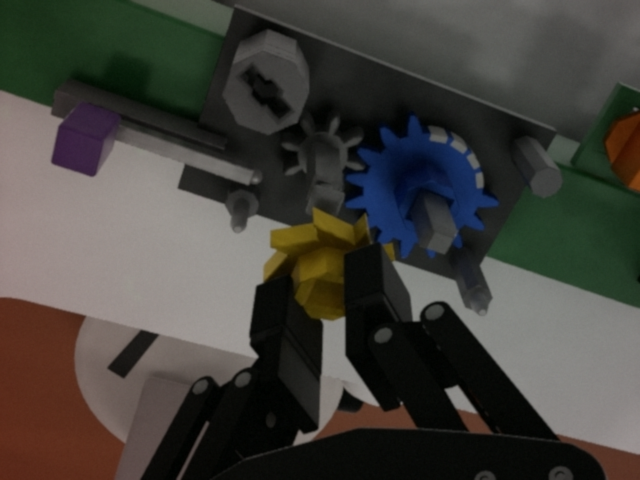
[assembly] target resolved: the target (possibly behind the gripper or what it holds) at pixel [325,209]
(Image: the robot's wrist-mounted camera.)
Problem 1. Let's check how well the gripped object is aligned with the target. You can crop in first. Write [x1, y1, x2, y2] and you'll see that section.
[220, 170, 420, 370]
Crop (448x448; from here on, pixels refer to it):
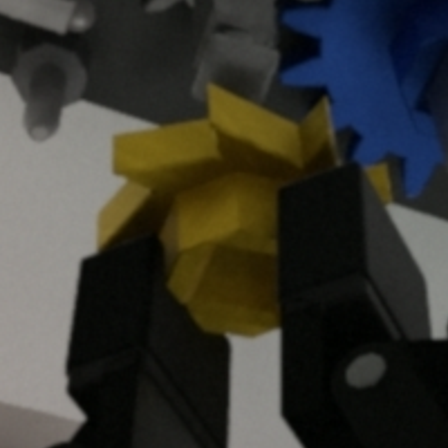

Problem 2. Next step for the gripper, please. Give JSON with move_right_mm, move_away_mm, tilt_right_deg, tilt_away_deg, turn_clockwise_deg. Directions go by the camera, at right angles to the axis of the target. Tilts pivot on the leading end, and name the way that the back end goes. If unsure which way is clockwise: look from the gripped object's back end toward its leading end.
{"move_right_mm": 0.1, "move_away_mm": -4.7, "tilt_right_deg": 0, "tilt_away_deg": -16, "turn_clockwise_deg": 0}

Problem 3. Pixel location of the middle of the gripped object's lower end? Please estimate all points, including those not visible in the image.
(240, 187)

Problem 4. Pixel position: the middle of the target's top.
(236, 87)

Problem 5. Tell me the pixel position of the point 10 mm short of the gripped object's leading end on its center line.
(244, 257)

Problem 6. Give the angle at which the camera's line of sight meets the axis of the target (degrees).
26.8

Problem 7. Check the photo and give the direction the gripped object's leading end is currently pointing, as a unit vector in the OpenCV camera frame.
[-0.03, -0.71, 0.70]

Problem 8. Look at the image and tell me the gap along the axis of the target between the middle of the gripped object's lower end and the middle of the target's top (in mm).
14.5

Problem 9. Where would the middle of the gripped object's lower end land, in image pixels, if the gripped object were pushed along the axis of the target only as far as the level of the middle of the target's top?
(237, 123)

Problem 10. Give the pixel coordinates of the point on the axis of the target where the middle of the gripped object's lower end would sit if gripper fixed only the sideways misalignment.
(239, 149)

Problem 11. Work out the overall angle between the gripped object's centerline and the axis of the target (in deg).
15.9

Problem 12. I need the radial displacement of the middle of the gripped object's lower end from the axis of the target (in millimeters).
4.7
